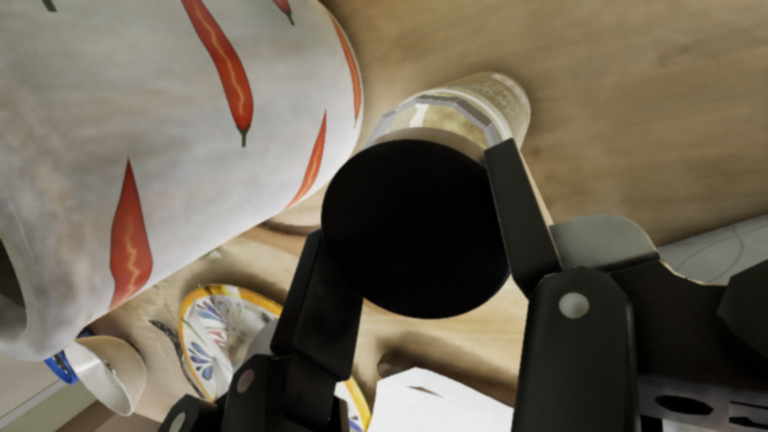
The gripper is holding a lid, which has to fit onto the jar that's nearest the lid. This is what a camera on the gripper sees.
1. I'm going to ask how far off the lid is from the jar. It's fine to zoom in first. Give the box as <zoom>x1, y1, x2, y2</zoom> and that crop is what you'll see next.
<zoom>280, 30, 620, 370</zoom>
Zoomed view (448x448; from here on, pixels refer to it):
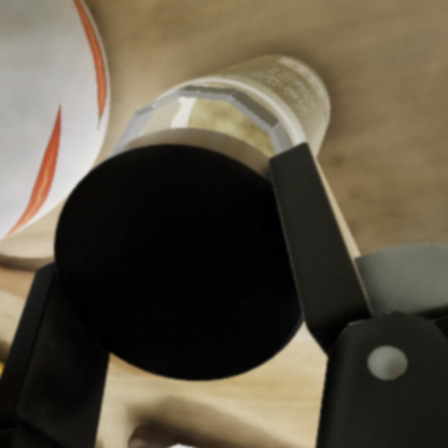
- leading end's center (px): (186, 247)
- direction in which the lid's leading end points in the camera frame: [0.31, -0.41, 0.86]
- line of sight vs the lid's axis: 28°
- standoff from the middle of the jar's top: 15 mm
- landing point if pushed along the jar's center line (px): (207, 223)
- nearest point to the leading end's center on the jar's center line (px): (170, 208)

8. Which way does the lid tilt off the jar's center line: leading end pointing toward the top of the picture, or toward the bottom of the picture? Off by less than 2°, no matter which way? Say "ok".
ok

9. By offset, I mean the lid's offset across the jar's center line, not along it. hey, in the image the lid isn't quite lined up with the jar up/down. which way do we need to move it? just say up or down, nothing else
up
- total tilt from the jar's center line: 7°
